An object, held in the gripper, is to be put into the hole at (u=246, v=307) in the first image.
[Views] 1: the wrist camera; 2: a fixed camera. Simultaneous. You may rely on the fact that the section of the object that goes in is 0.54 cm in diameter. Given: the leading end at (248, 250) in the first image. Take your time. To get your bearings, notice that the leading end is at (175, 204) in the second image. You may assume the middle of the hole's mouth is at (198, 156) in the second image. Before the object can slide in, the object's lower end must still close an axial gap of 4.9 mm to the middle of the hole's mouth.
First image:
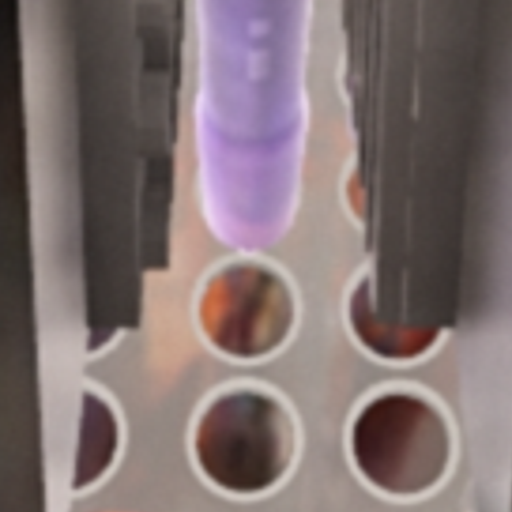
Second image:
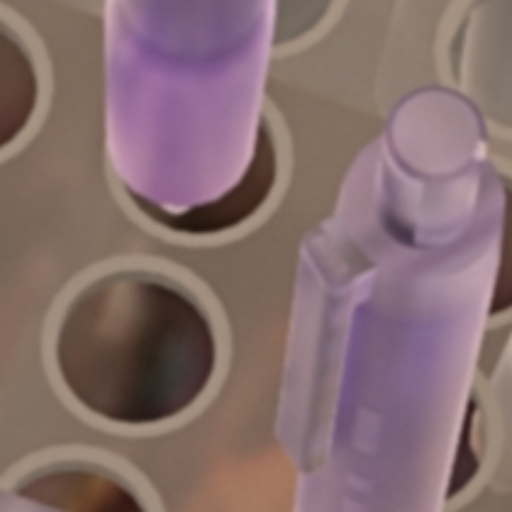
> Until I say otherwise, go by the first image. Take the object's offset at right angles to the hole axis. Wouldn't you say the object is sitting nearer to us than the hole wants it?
No
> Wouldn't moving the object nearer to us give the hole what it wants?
Yes
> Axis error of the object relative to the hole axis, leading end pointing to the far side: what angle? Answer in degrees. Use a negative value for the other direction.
-0.3
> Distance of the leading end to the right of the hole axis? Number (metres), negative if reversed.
0.0001
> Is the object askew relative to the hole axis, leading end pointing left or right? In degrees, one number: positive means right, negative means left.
0.1
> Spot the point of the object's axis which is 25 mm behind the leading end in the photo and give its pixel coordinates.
(250, 177)
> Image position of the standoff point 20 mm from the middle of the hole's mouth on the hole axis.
(248, 257)
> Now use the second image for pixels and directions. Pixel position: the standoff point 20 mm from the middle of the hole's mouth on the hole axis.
(205, 69)
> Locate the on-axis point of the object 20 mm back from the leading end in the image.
(182, 119)
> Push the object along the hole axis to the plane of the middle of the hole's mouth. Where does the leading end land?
(173, 224)
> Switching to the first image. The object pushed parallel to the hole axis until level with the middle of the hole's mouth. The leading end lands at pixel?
(248, 262)
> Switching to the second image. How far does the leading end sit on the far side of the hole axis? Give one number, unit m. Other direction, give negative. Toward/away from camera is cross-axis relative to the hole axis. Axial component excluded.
-0.0053
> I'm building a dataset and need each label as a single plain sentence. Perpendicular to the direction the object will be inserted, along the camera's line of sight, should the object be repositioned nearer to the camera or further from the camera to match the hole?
It should be repositioned further from the camera.
